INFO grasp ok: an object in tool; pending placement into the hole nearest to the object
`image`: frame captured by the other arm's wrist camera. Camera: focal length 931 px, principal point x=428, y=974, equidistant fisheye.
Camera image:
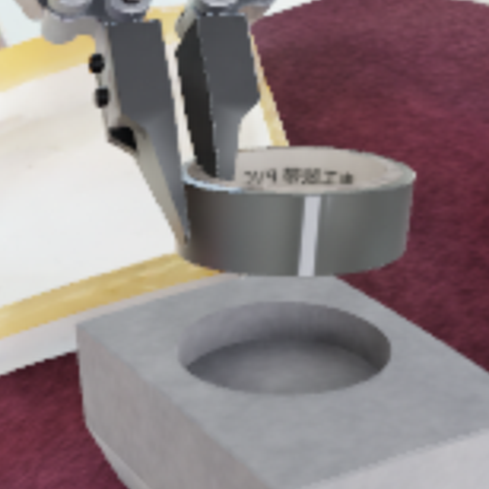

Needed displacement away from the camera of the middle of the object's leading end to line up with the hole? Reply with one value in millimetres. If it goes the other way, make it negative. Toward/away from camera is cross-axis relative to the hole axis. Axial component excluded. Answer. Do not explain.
-1

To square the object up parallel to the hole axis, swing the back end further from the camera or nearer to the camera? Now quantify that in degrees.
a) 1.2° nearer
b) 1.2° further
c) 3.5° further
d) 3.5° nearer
d

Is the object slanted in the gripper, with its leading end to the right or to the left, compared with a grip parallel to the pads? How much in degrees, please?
0.1° left
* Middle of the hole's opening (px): x=283, y=344
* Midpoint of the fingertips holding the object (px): x=205, y=250
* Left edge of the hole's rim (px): x=175, y=344
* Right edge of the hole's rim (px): x=391, y=348
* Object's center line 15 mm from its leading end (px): x=293, y=190
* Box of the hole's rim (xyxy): [174, 301, 391, 395]
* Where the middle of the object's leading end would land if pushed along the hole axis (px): x=283, y=342
